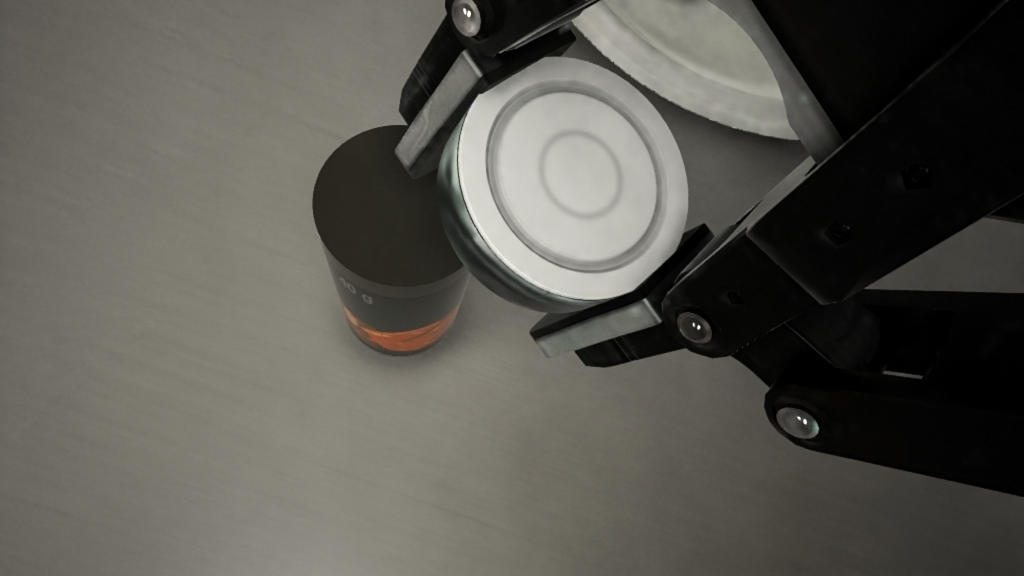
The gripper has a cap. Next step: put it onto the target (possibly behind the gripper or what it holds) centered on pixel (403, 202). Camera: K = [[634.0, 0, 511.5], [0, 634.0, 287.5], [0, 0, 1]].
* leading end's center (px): (548, 200)
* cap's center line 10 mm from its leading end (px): (574, 180)
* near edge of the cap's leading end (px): (524, 308)
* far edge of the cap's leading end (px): (570, 102)
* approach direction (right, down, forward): [-0.17, 0.28, 0.94]
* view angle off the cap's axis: 31 degrees
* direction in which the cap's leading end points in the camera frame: [-0.36, 0.20, 0.91]

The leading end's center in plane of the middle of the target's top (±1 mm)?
no
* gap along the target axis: 35.8 mm
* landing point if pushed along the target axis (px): (512, 264)
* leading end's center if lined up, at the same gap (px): (406, 119)

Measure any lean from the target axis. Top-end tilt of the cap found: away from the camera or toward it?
The top end is tilted 2° toward the camera.

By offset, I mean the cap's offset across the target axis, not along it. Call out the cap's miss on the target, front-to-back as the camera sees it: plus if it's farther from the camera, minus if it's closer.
-7.9 mm

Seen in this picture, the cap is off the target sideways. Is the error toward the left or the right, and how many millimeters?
Toward the right, 27.6 mm

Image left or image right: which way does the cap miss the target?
Image right

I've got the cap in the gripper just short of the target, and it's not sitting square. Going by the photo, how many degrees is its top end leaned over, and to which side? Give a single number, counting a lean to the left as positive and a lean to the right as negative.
-12°
